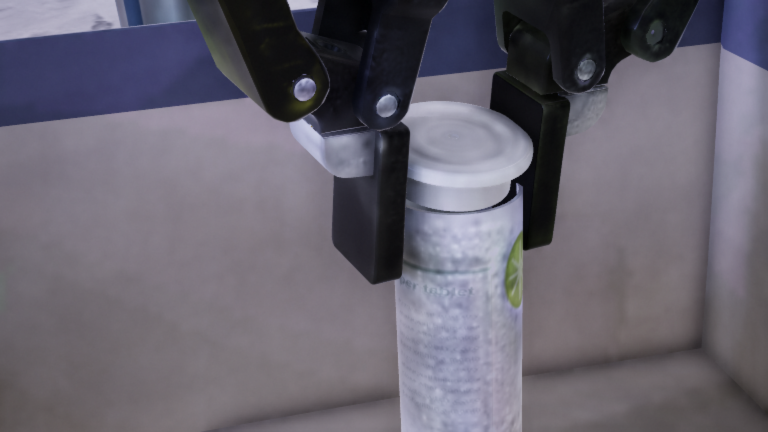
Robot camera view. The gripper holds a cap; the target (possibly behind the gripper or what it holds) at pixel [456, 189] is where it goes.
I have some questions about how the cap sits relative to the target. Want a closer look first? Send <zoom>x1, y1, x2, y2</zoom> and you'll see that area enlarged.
<zoom>310, 20, 560, 270</zoom>
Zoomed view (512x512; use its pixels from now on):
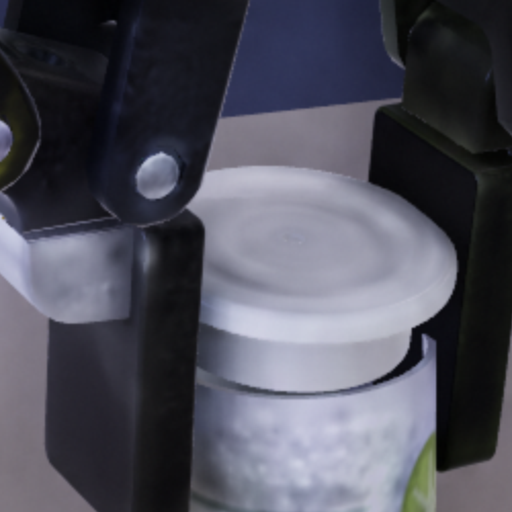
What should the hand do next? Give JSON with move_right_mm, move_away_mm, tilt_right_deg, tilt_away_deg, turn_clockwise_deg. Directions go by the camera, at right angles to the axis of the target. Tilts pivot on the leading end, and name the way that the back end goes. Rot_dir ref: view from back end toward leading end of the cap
{"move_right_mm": 1.7, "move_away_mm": 2.5, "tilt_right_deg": -7, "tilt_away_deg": 8, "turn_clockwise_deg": 0}
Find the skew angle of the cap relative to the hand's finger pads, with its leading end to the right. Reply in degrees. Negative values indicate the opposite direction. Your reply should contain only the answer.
0
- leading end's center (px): x=284, y=326
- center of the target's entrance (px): x=300, y=346
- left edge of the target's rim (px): x=172, y=349
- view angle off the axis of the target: 68°
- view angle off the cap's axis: 60°
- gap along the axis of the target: 3.4 mm
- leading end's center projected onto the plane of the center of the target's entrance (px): x=284, y=355
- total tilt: 11°
